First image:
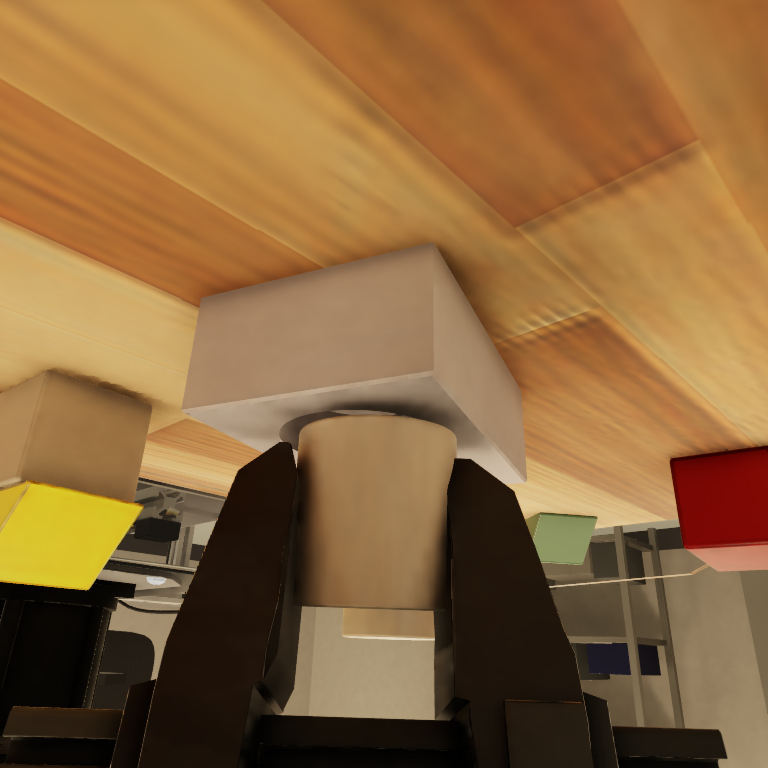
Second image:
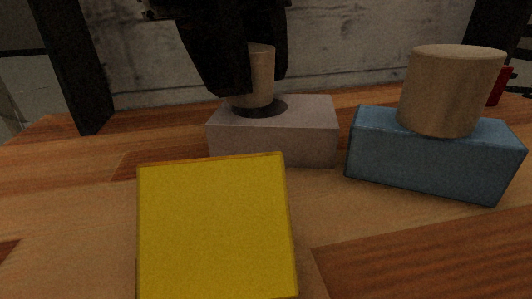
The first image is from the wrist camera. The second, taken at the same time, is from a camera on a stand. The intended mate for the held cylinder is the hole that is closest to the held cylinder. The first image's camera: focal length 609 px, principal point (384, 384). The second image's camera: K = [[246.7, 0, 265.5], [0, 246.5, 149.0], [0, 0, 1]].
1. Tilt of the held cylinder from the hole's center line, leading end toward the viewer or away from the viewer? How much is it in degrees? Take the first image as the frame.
Toward, 4.0 degrees
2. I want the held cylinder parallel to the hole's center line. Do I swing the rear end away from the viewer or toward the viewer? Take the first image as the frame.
Toward
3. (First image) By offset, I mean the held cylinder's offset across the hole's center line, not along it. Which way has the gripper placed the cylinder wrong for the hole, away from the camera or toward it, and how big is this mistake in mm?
Toward the camera, 9 mm.
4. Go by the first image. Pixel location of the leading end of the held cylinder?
(378, 436)
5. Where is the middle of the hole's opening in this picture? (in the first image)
(362, 440)
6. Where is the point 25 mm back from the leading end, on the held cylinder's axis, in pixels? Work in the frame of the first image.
(372, 580)
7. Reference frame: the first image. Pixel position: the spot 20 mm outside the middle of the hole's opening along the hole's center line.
(357, 543)
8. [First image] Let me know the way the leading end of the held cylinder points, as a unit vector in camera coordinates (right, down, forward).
[0.03, -0.94, 0.34]
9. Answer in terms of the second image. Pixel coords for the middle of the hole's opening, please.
(259, 106)
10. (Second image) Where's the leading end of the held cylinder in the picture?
(249, 99)
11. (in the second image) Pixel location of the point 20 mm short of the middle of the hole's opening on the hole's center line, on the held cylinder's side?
(257, 71)
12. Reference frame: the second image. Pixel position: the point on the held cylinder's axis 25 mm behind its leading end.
(248, 55)
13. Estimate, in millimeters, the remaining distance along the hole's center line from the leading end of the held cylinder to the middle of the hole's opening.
2 mm
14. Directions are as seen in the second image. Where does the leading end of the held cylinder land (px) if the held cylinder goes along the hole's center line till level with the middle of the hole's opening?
(249, 102)
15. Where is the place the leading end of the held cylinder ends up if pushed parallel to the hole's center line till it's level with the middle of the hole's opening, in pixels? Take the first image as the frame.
(378, 424)
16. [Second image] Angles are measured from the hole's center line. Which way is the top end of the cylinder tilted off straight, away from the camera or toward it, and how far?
Toward the camera, 2.4 degrees
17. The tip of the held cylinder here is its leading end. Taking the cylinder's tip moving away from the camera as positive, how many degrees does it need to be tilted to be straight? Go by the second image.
-2.4°
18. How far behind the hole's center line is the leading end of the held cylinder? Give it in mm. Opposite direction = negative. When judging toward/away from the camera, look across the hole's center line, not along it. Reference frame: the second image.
8
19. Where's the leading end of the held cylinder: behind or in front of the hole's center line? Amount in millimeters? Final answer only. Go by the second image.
Behind, 8 mm
